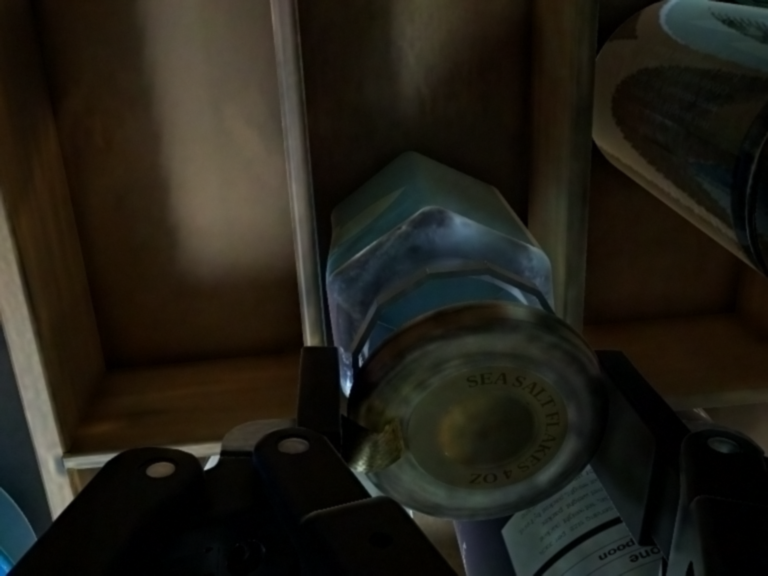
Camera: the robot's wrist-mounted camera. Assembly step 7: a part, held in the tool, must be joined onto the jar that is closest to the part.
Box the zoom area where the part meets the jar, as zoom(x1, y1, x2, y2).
zoom(260, 106, 730, 576)
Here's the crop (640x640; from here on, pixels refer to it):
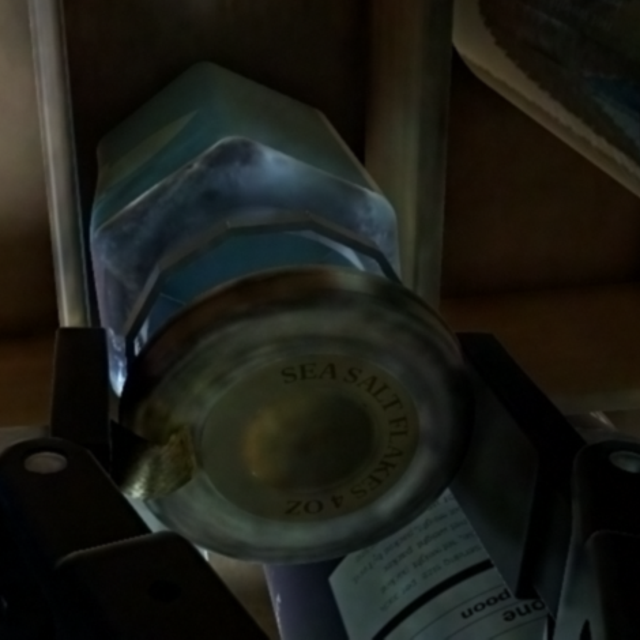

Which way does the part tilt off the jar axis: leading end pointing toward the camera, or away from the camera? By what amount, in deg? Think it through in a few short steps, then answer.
If it were straight, the part would be seen about 33° from end-on
It's seen about 41° from end-on
Its back end leans 41 - 33 = 8° away from the camera, so its leading end points toward the camera
So: Toward, 8°

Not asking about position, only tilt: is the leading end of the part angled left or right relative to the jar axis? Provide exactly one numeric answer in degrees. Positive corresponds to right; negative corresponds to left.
+4

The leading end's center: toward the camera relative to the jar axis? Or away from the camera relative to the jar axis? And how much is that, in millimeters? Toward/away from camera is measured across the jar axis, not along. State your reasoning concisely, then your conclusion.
Leading end at (293, 411), jar at (274, 360)
Gap along the axis ≈ 6.1 mm
Pushed straight on, it lands at (285, 390)
Its miss has a component of 31.5 px away from the camera
Scale that way ≈ 5.93 px/mm
Offset = 31.5 / 5.93 = 5.3 mm
So: Away, 5.3 mm
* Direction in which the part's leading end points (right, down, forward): [-0.07, -0.52, 0.85]
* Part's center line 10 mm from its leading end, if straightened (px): (308, 449)
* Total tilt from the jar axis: 9°
